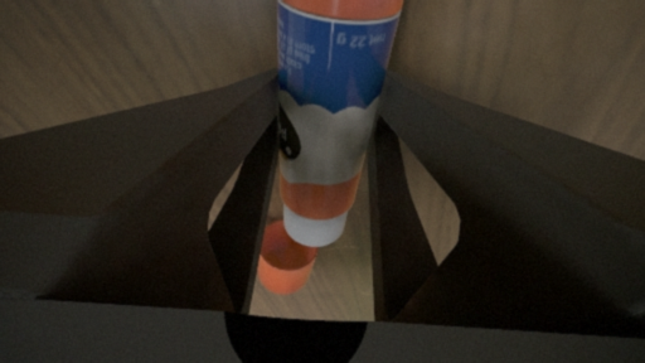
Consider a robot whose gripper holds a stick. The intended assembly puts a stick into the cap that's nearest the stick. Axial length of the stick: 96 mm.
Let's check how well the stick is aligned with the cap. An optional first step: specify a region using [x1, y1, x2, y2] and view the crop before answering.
[130, 0, 470, 340]
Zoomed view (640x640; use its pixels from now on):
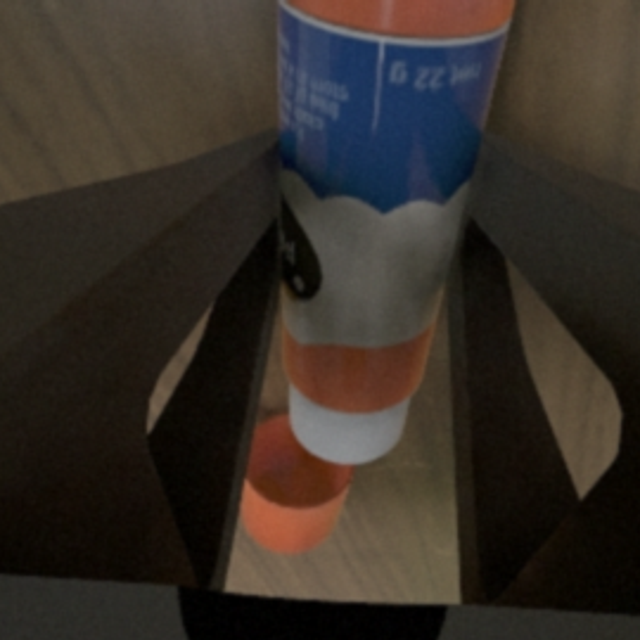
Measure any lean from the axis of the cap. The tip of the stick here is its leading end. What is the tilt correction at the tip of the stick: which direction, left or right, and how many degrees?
Left, 5°
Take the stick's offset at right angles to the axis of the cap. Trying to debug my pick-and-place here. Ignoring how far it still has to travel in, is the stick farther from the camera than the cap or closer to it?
Closer
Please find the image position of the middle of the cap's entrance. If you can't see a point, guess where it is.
(299, 456)
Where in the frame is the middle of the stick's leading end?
(347, 415)
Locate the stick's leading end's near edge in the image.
(338, 463)
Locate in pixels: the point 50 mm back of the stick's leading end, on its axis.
(370, 213)
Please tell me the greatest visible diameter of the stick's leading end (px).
114 px
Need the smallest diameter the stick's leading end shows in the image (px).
91 px
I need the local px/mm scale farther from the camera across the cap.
3.6
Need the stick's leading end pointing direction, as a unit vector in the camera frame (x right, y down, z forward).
[-0.09, 0.70, 0.71]
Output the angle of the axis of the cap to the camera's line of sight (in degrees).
33 degrees
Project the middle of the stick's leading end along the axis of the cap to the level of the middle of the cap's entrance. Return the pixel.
(333, 469)
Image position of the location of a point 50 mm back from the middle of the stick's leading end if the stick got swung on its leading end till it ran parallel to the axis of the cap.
(397, 217)
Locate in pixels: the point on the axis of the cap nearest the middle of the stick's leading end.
(308, 401)
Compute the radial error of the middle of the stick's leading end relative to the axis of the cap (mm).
9 mm
